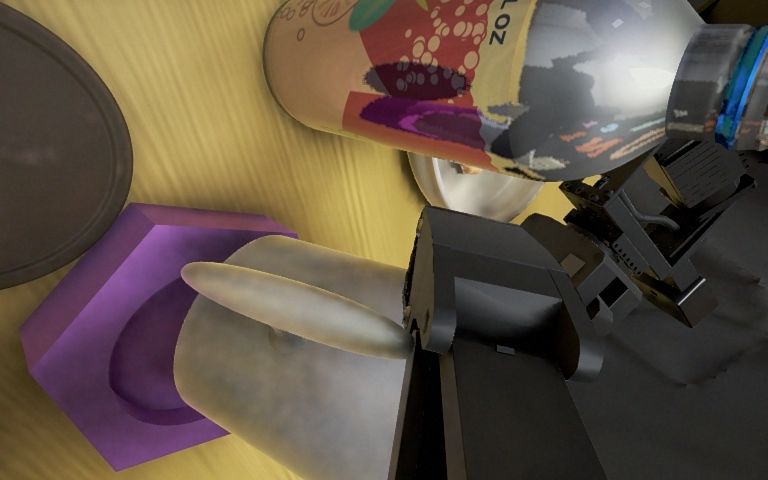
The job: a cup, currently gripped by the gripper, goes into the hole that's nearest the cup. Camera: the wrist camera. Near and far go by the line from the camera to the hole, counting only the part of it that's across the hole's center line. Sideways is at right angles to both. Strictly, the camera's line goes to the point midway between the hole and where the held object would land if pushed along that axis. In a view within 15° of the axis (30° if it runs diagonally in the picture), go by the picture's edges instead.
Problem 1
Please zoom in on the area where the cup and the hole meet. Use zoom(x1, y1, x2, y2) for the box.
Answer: zoom(0, 20, 460, 480)
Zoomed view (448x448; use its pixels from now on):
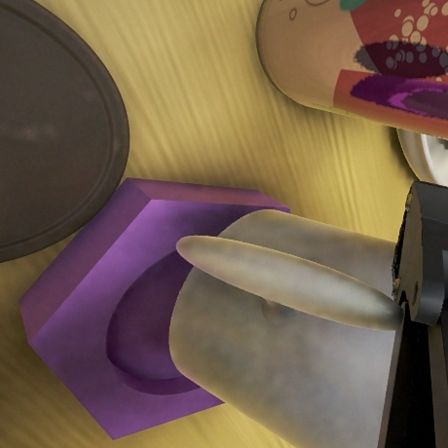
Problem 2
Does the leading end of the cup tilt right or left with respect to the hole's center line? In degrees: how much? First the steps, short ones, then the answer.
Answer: Leading end at (242, 290)
50 mm back along its center line: (340, 335)
If it were straight, that would be at (309, 352)
The difference has a component of 37.5 px right
At about 2.76 px/mm, that's 37.5 / 2.76 = 13.6 mm
Its tail end leans asin(13.6 / 50) = 16° that way, so its leading end points left
So: Left, 16°
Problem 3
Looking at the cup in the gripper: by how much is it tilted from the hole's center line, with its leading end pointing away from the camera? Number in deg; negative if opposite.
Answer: -14
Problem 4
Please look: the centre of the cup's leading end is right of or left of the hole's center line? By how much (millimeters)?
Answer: Right, 17.9 mm
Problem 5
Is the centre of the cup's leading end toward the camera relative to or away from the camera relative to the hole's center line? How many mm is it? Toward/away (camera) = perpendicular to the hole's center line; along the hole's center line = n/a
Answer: Toward, 10.1 mm
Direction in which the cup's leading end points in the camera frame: [-0.89, -0.29, 0.34]
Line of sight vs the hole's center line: 40°
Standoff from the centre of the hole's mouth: 15.0 mm
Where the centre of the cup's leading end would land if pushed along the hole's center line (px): (227, 276)
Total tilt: 21°
